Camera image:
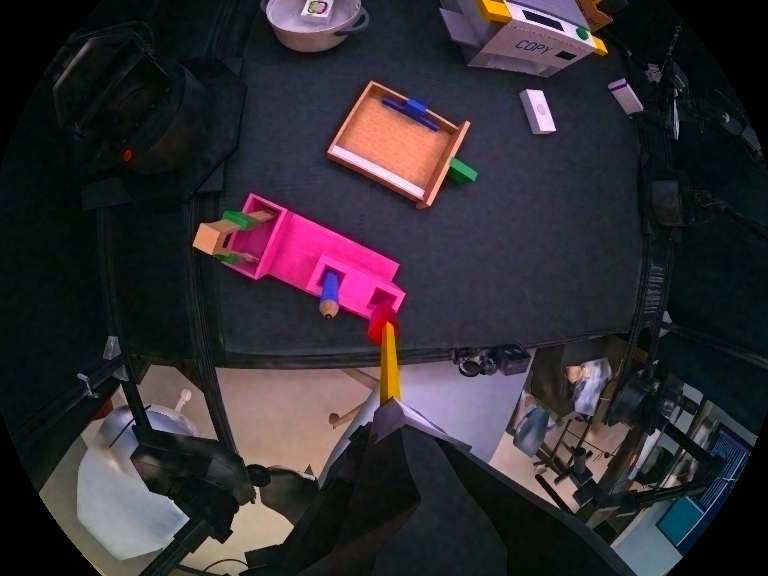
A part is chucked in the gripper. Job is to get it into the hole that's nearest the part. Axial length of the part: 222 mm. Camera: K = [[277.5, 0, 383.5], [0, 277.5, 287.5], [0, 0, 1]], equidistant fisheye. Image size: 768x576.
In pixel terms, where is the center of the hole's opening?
(381,302)
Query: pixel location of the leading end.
(383,312)
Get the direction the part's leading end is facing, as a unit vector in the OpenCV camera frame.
[0.00, -0.15, 0.99]
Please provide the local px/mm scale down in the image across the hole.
1.1
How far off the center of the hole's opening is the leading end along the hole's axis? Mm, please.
Unclear at this size: about 0 to 26 mm. A closer look would settle it.
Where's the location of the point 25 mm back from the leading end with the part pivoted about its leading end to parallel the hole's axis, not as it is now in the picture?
(389,320)
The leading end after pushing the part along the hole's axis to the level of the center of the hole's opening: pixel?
(381,308)
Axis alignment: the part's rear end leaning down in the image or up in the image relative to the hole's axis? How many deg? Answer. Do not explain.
2° up
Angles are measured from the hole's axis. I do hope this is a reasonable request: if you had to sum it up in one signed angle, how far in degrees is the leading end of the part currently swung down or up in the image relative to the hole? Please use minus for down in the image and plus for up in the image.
-2°
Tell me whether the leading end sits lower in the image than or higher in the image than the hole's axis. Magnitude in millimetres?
5.1 mm lower
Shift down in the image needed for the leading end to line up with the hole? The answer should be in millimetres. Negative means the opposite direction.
-5.1
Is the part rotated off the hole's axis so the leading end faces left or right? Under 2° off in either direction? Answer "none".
Right
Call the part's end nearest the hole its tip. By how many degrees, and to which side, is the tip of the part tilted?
10° to the right
